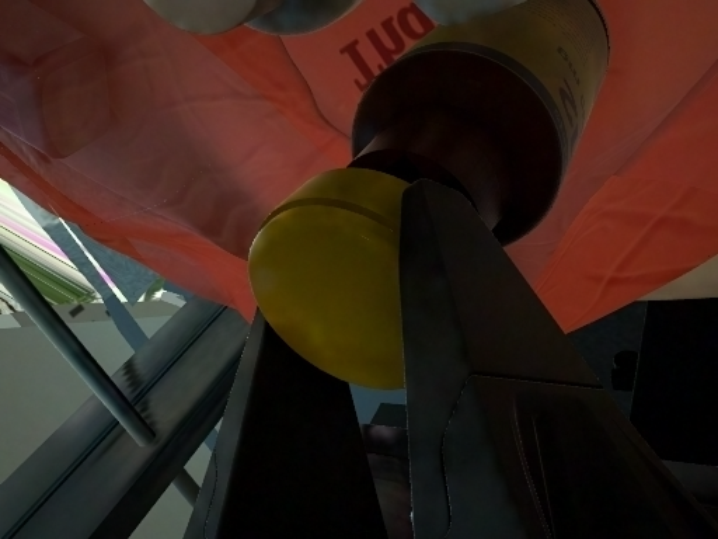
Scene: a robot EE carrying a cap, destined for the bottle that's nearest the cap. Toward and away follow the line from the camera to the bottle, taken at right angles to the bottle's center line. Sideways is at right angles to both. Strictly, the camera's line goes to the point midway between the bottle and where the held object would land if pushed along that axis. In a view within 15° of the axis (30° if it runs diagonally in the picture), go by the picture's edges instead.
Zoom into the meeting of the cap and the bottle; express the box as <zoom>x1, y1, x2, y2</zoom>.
<zoom>140, 110, 490, 460</zoom>
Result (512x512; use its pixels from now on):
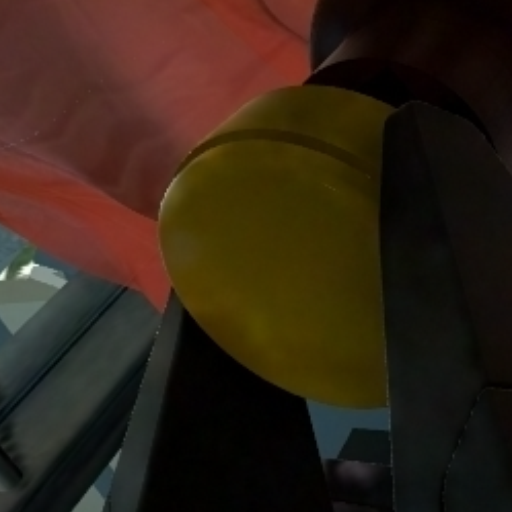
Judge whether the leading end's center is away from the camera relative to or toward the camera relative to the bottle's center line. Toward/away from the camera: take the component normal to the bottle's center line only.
away
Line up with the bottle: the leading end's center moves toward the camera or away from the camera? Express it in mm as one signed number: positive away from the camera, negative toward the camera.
-3.4
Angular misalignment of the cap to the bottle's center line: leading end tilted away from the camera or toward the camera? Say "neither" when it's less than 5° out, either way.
neither
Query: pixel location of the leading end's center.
x=346, y=222
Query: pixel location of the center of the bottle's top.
x=386, y=165
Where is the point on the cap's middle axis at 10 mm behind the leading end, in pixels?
x=311, y=271
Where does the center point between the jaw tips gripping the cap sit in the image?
x=308, y=197
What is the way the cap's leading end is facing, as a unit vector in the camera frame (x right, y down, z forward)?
[0.44, -0.60, 0.67]
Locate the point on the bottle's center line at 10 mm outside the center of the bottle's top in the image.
x=355, y=207
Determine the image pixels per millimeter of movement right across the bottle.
7.5
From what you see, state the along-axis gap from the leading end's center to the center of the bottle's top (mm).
9.7
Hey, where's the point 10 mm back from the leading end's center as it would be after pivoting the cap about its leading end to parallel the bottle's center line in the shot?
x=310, y=270
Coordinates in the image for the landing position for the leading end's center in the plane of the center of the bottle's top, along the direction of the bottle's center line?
x=376, y=181
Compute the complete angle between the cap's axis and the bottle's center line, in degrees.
1
